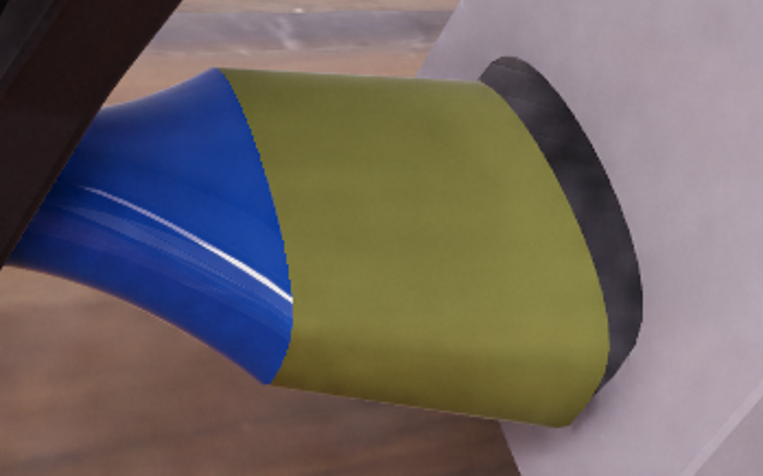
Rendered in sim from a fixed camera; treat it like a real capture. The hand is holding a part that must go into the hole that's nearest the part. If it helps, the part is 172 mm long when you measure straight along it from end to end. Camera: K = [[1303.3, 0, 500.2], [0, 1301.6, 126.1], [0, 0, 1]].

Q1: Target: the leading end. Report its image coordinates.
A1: (509, 241)
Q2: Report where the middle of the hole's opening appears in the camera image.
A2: (535, 216)
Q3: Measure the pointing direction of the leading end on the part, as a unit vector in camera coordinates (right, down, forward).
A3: [0.85, 0.09, 0.52]
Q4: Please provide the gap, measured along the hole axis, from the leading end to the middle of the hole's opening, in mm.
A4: 2.9 mm
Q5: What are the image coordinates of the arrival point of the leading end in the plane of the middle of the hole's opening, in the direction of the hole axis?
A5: (526, 244)
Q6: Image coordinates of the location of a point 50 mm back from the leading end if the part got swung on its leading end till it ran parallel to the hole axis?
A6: (149, 176)
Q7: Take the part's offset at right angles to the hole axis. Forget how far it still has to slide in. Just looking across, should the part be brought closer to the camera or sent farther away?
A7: closer
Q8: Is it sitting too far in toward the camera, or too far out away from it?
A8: Too far out away from it
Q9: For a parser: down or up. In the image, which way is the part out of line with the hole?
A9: down
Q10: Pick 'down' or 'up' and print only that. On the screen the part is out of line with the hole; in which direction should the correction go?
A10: up
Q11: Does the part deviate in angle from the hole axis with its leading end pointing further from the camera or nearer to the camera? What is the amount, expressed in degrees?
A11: Nearer, 3 degrees
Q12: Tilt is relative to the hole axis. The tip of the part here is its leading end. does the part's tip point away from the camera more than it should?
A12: no
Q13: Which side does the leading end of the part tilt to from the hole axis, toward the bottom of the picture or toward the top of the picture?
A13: Up
